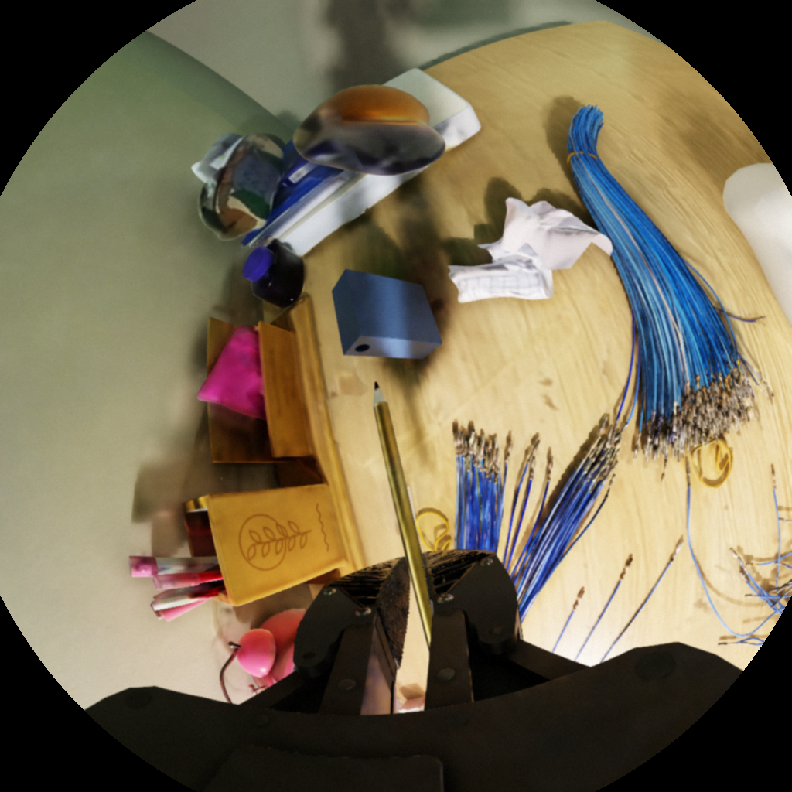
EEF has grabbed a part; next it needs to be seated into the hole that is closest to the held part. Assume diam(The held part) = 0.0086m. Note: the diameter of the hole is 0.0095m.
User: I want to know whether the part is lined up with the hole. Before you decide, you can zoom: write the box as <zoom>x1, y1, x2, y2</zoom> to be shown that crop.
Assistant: <zoom>300, 330, 420, 450</zoom>
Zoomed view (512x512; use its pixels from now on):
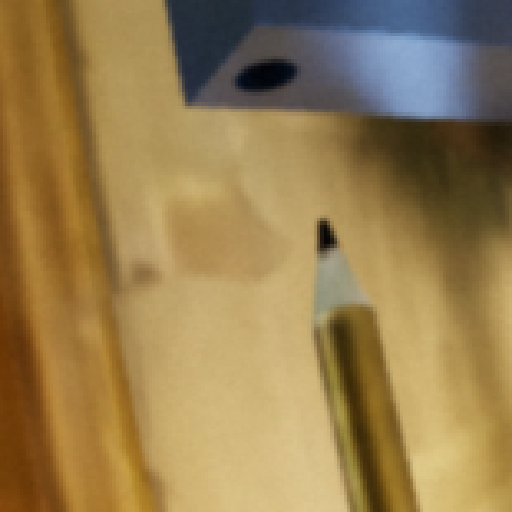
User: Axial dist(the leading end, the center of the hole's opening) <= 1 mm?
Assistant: No
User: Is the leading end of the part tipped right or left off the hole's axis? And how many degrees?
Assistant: Right, 1°
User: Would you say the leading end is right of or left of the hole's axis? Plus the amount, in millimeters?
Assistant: Right, 3.2 mm
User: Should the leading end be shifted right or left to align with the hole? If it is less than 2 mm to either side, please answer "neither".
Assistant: Left
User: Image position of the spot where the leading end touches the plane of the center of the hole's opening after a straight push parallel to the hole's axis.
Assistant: (283, 52)
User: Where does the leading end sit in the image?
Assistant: (322, 218)
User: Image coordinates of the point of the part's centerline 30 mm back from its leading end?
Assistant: (367, 430)
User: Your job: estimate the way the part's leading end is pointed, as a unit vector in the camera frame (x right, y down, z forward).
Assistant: [-0.21, -0.91, 0.36]
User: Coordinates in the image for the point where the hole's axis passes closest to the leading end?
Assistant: (302, 238)
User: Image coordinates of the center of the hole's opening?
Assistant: (266, 76)
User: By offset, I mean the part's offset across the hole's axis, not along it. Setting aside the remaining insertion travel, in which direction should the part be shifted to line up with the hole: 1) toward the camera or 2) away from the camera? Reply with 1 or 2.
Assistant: 2
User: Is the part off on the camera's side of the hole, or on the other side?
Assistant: the camera's side
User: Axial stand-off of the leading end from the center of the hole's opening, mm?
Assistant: 25.7 mm
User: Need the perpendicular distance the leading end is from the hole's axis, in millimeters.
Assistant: 6.8 mm
